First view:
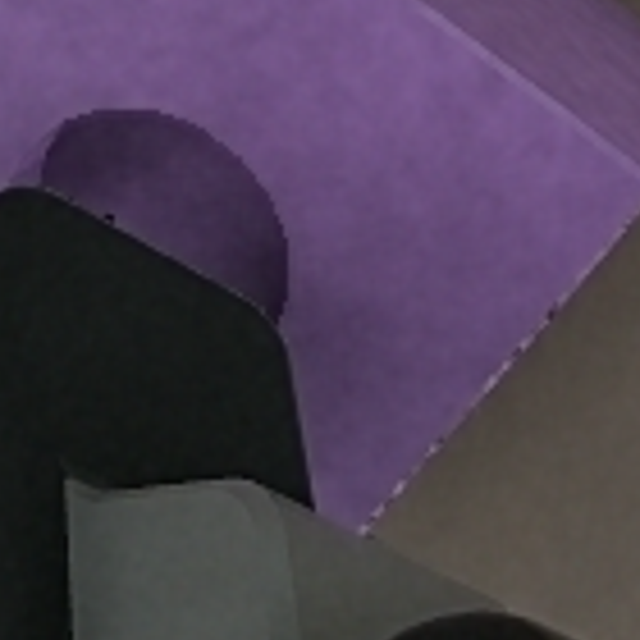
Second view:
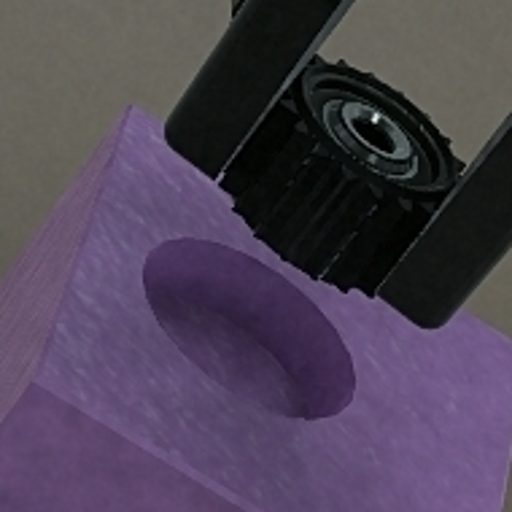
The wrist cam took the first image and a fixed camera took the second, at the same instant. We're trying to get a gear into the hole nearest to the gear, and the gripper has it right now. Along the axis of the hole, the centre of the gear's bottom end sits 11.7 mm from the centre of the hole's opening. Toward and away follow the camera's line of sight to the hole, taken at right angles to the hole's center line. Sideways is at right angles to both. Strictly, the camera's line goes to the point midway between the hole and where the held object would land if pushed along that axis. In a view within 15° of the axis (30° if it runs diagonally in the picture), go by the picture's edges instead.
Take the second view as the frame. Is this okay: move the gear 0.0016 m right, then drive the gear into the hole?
Yes. It's already straight, so go ahead.
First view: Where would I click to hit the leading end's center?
[62, 334]
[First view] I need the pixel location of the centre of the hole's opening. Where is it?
[140, 255]
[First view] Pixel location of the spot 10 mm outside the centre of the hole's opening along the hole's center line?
[86, 311]
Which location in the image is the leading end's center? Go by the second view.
[306, 222]
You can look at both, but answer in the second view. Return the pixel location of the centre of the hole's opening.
[249, 327]
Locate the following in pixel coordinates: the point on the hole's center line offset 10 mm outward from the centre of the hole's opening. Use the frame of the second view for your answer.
[310, 247]
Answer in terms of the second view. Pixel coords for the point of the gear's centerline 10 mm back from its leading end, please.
[370, 139]
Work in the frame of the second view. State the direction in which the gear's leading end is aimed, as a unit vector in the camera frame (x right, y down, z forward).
[-0.54, 0.72, 0.43]
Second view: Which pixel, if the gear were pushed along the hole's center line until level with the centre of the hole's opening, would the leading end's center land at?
[235, 316]
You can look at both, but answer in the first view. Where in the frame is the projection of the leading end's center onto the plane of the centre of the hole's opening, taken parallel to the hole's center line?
[126, 267]
